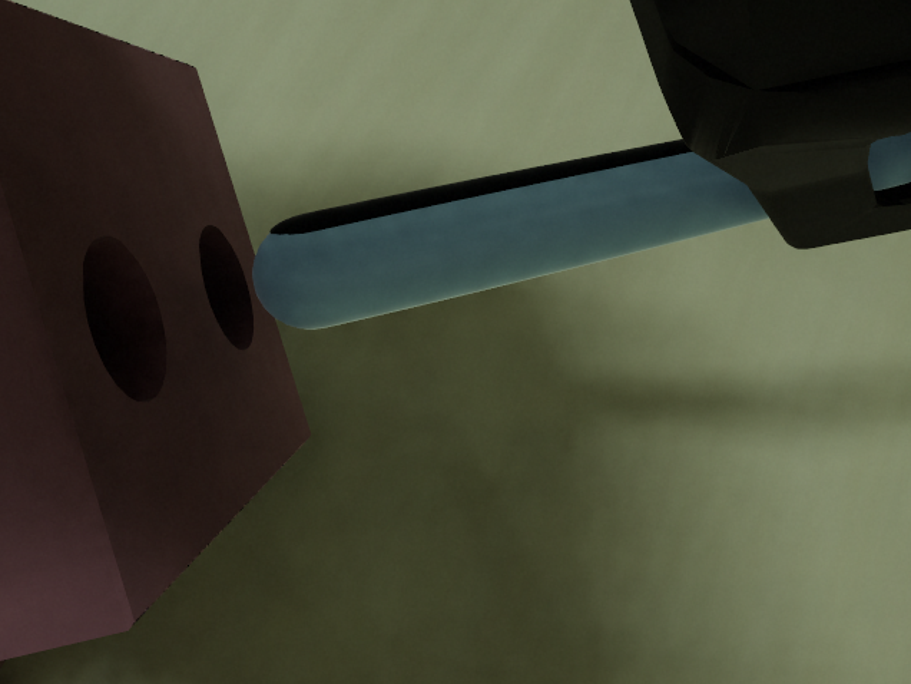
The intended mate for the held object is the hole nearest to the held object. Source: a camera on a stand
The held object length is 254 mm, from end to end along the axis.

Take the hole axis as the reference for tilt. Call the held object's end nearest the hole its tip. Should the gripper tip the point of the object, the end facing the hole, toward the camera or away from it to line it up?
Away from it
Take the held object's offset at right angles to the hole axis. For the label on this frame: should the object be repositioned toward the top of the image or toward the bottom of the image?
Top
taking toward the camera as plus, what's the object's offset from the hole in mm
+8.3 mm
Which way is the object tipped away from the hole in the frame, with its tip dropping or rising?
rising
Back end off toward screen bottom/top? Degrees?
Toward screen bottom, 6°
